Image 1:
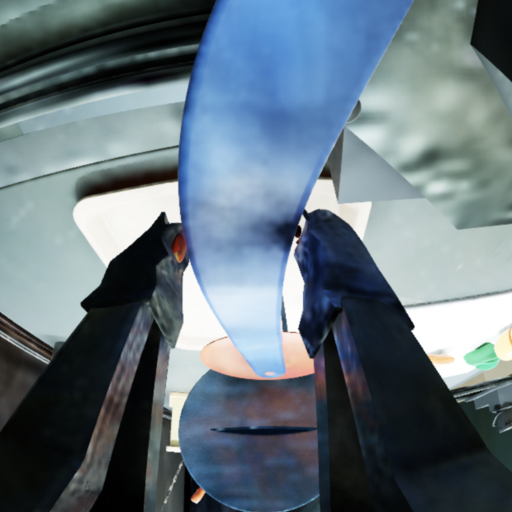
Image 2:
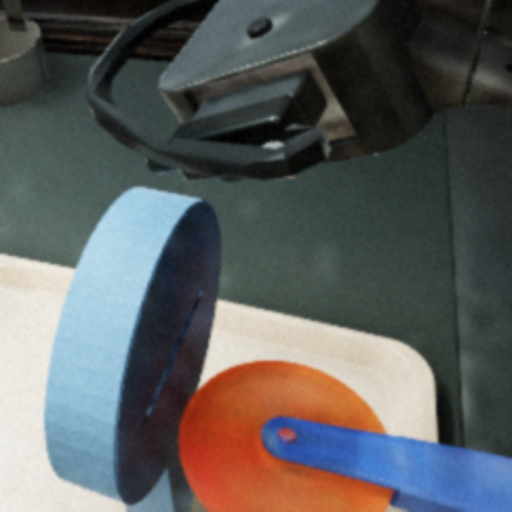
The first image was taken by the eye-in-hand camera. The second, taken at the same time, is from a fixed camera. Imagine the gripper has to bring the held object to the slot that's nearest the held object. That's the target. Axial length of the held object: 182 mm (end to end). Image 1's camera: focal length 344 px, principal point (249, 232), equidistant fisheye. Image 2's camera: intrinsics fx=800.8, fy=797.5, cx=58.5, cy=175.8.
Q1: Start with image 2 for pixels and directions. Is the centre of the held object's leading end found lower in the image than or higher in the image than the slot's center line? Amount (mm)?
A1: lower, 16.1 mm
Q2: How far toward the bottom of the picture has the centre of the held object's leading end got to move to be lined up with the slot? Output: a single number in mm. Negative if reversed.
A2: -16.1
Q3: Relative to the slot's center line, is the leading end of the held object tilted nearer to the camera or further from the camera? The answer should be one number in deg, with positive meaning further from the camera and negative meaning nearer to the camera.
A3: -3
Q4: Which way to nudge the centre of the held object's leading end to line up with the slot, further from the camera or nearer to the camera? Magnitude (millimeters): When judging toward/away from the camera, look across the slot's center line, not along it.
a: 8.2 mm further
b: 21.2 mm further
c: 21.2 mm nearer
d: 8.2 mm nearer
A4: c
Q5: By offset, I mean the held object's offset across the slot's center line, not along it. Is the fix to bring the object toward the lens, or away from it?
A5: Toward the lens, 21.2 mm.
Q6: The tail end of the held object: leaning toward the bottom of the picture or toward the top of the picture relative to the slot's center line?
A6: down
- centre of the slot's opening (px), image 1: (265, 430)
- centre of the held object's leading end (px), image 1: (268, 379)
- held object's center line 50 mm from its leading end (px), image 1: (271, 340)
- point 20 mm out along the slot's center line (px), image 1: (265, 427)
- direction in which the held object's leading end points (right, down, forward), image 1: [0.03, 0.67, 0.75]
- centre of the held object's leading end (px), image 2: (184, 411)
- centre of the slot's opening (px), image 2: (176, 349)
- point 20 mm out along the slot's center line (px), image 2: (246, 369)
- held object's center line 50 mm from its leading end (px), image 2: (356, 475)
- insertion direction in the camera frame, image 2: [-0.89, -0.18, 0.41]
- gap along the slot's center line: 2.1 mm
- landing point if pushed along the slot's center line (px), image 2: (178, 408)
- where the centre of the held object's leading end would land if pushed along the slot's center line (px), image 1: (268, 380)
